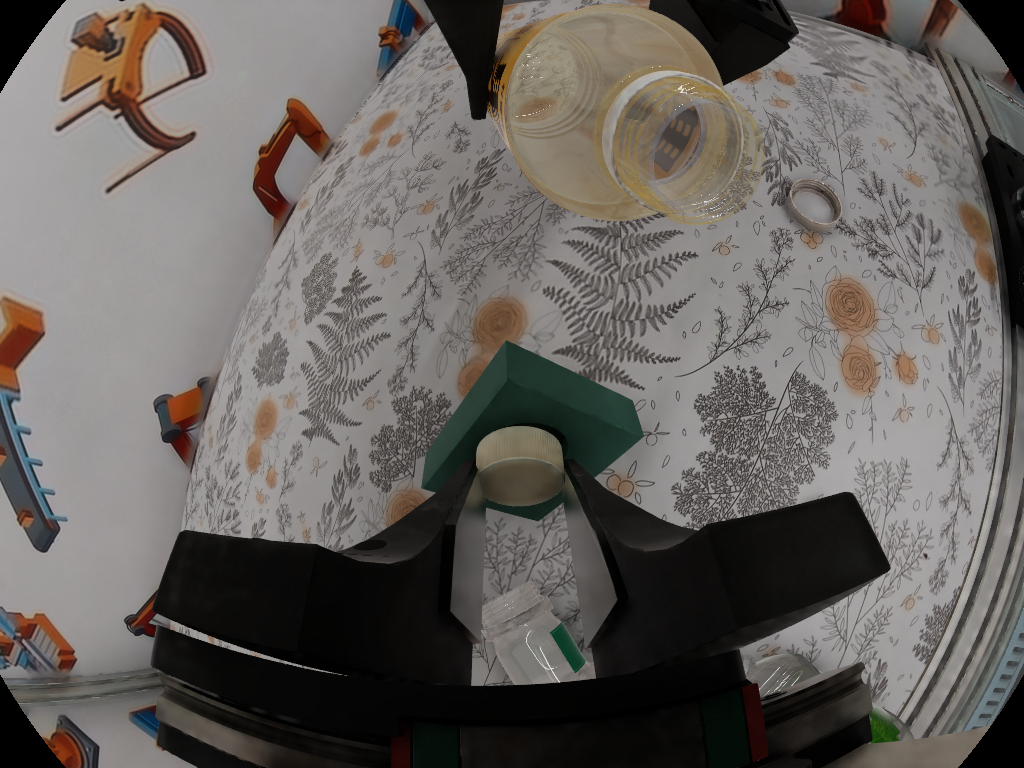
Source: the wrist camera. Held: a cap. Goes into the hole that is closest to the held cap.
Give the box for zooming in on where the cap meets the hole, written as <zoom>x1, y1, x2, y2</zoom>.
<zoom>450, 340, 650, 540</zoom>
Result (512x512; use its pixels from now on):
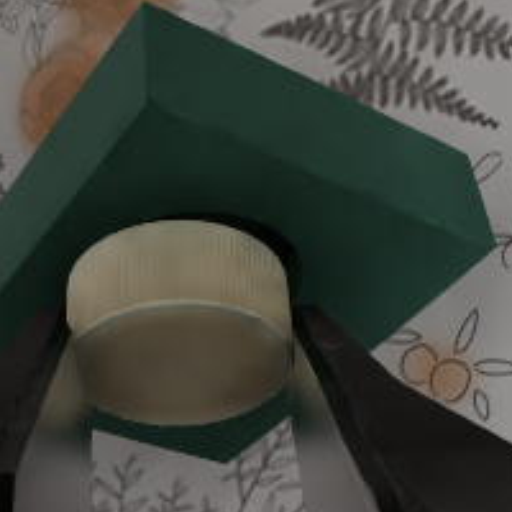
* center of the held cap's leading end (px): (177, 291)
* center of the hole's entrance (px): (196, 283)
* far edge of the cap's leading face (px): (181, 352)
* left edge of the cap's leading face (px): (68, 295)
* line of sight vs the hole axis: 51.9 degrees
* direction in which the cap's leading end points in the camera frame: [-0.01, -0.68, 0.73]
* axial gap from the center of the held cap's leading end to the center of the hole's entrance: 5 mm
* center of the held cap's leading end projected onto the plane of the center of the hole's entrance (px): (176, 265)
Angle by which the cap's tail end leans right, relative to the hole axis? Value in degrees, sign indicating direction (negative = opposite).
-0.7
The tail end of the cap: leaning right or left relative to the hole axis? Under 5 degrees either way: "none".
none
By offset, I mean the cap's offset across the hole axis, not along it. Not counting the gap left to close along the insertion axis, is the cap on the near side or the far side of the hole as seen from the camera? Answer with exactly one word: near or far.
near
